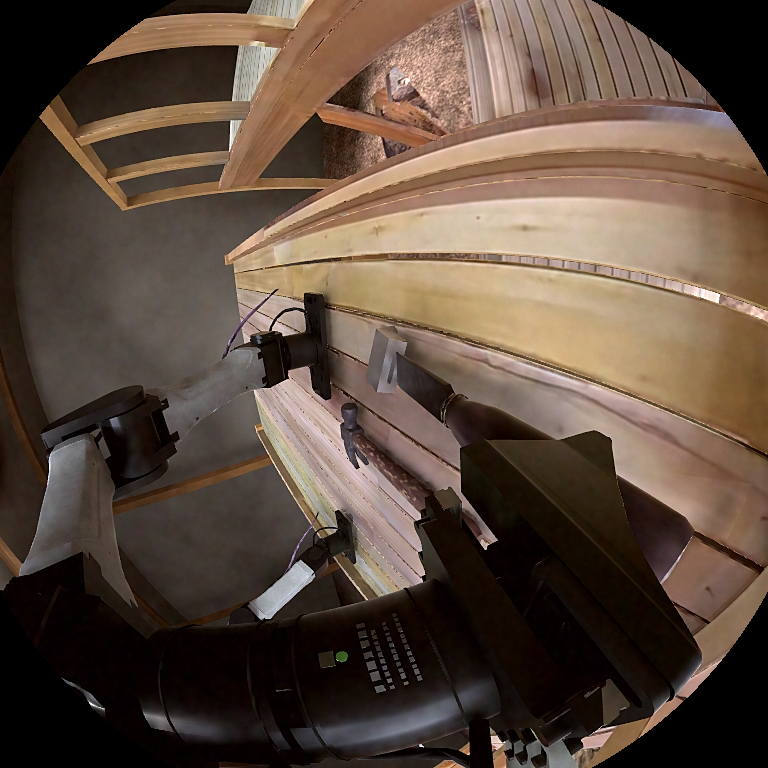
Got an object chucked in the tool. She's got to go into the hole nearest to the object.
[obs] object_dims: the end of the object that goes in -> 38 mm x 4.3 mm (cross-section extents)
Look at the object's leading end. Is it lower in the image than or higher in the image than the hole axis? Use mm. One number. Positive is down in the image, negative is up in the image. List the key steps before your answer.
Leading end at [397, 368], hole at [392, 368]
Gap along the axis ≈ 3.4 mm
Pushed straight in, it lands at [396, 367]
Its miss has a component of 0.2 px up in the image
Scale that way ≈ 0.85 px/mm
Offset = 0.2 / 0.85 = 0.2 mm
Final answer: -0.2
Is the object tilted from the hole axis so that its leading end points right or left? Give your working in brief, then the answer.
Leading end at [397, 368]
50 mm back along its center line: [416, 382]
If it were straight, that would be at [414, 386]
The difference has a component of 1.7 px right
At about 0.98 px/mm, that's 1.7 / 0.98 = 1.7 mm
Its rear end leans asin(1.7 / 50) = 2° that way, so its leading end points left
Final answer: left
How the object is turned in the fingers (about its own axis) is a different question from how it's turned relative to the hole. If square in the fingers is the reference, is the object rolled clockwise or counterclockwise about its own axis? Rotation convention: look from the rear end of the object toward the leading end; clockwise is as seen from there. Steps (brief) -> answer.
Across its leading end, its midline runs from [396, 352] to [397, 384]
Square in the fingers, that would run from [394, 352] to [399, 384]
So it's rolled about 7° clockwise
Final answer: clockwise
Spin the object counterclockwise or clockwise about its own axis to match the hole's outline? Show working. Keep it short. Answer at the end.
Across its leading end, its midline runs from [396, 352] to [397, 384]
Matched to the hole, that would run from [400, 352] to [393, 384]
So it's rolled about 15° counterclockwise
Final answer: clockwise
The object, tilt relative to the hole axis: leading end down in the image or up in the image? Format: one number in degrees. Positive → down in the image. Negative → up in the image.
4
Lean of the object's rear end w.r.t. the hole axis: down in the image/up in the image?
up
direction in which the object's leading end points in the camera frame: [-0.33, -0.31, 0.89]
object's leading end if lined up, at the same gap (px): [393, 369]
